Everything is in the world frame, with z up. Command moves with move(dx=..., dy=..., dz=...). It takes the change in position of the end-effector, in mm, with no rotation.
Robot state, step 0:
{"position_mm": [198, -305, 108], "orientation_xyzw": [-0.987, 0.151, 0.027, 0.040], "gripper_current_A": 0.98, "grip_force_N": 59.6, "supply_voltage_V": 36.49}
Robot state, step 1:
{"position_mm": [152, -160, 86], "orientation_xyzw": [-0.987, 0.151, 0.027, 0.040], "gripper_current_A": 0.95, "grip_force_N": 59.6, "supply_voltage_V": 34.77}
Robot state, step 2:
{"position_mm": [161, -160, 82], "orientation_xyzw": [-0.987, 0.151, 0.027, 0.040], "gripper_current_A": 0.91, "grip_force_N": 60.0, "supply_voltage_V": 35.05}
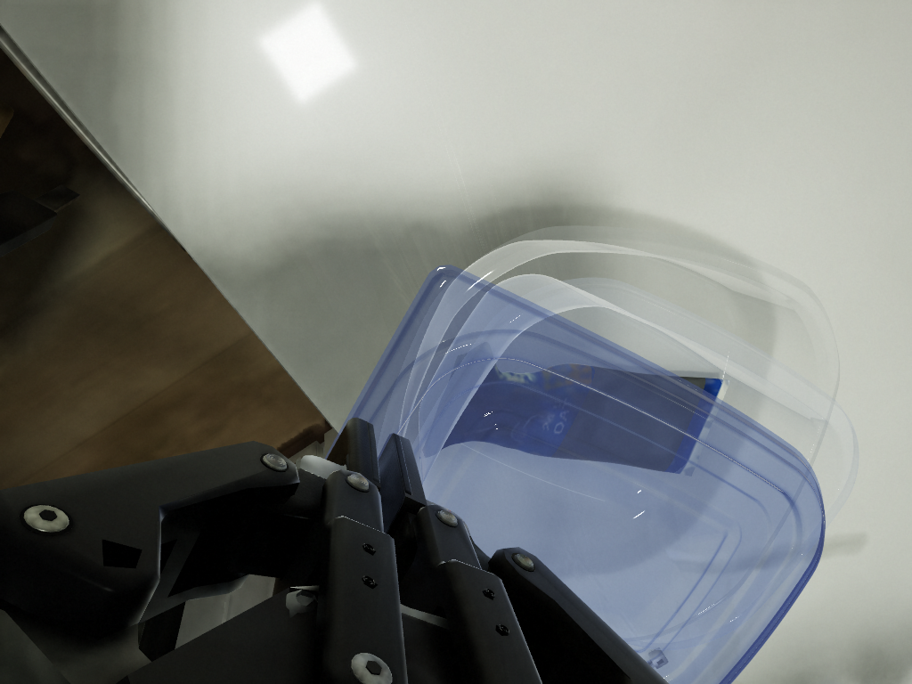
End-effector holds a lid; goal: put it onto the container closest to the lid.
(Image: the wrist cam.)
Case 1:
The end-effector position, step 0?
[198, -305, 108]
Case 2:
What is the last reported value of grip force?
60.0 N
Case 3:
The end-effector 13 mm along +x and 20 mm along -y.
move(dx=13, dy=-20, dz=0)
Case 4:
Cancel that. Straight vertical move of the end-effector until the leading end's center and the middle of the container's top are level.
move(dx=0, dy=0, dz=-11)
